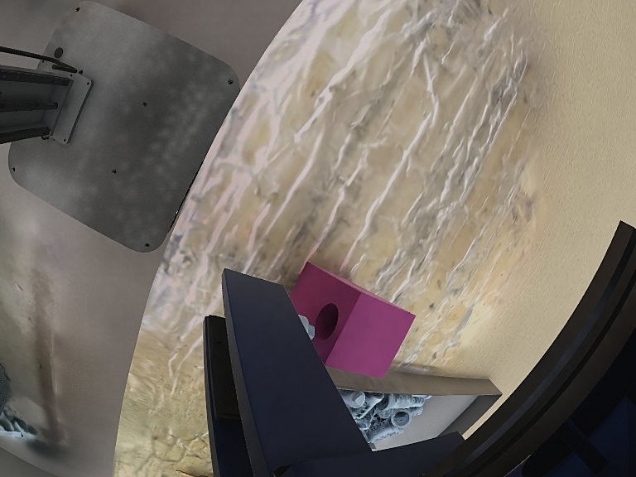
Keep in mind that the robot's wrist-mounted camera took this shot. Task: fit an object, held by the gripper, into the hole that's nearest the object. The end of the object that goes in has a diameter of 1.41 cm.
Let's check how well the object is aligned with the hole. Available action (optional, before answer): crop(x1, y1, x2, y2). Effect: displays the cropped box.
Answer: crop(260, 260, 390, 390)
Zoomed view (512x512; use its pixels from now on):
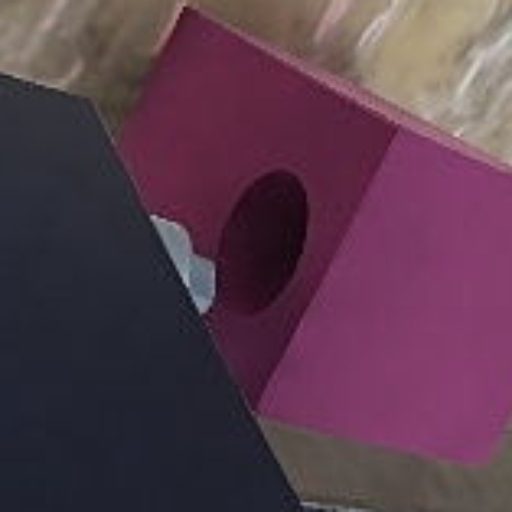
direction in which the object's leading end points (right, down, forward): [0.88, 0.38, 0.28]
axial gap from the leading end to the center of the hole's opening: 4.0 mm
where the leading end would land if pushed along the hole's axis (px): (229, 306)
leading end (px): (200, 296)
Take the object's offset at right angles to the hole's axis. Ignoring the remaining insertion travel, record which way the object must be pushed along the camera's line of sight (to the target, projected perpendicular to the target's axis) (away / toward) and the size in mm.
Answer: Toward, 1.6 mm
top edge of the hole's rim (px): (284, 169)
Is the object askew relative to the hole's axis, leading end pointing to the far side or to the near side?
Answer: near side
